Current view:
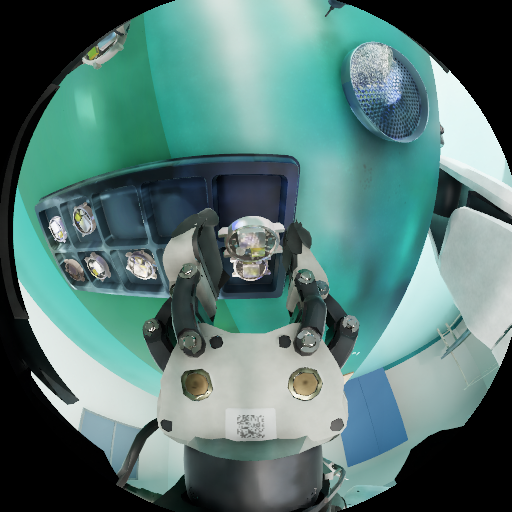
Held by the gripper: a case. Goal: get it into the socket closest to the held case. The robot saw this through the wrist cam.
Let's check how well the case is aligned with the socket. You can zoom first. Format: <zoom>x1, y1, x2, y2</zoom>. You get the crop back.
<zoom>180, 120, 340, 280</zoom>
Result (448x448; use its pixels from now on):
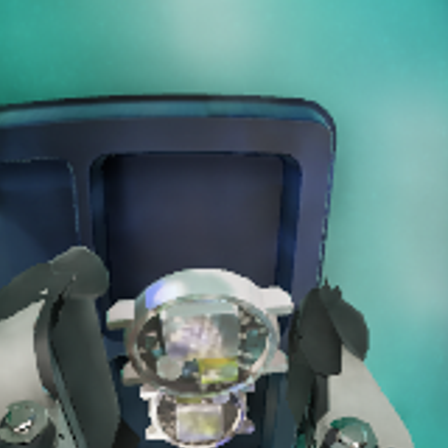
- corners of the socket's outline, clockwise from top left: (89,155), (302,155), (284,340), (103,342)
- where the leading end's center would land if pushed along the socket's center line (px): (195,267)
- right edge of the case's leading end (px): (272,316)
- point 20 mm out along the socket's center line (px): (197,278)
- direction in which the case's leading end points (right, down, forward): [-0.07, -0.76, 0.65]
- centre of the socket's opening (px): (195,253)

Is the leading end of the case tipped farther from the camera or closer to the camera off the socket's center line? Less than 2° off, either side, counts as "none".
closer

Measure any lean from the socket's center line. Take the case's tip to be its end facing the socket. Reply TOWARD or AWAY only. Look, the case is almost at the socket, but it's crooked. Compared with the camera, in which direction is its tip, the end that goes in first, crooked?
TOWARD

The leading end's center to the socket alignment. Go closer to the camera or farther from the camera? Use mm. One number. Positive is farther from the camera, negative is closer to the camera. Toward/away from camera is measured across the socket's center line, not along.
-5

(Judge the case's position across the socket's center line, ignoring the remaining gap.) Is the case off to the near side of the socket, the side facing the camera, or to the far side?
far
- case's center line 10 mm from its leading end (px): (202,351)
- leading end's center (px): (200,322)
